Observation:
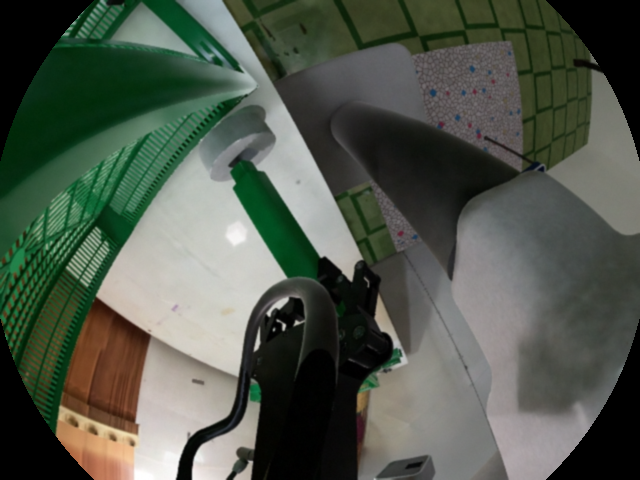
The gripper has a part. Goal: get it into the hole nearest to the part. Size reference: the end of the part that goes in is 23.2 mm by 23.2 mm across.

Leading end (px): [241, 166]
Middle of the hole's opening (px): [243, 158]
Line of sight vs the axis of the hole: 65.5°
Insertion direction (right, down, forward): [-0.56, -0.82, -0.06]
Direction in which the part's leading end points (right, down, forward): [-0.55, -0.84, 0.03]
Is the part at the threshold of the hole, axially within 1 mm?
No
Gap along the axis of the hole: 7.8 mm
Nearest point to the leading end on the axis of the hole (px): [248, 165]
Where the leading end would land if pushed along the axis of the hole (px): [236, 159]
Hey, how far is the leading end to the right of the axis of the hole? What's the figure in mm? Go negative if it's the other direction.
-5.6
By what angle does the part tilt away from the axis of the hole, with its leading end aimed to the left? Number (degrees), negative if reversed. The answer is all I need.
-1.5
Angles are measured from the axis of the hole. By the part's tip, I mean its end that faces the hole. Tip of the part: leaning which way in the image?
Right
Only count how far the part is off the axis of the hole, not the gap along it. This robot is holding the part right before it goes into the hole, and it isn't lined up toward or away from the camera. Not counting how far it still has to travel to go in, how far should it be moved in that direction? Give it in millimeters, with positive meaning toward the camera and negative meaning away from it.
-6.7 mm
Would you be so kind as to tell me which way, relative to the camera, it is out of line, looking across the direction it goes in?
Toward the camera
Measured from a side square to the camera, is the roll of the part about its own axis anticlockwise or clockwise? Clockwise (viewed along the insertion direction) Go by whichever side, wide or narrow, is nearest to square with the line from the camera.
Anticlockwise
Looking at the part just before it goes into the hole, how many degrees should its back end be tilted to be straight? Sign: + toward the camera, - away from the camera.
-5.0°
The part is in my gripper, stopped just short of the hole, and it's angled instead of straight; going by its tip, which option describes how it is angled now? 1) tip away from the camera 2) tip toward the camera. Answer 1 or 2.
1
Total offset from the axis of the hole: 8.7 mm
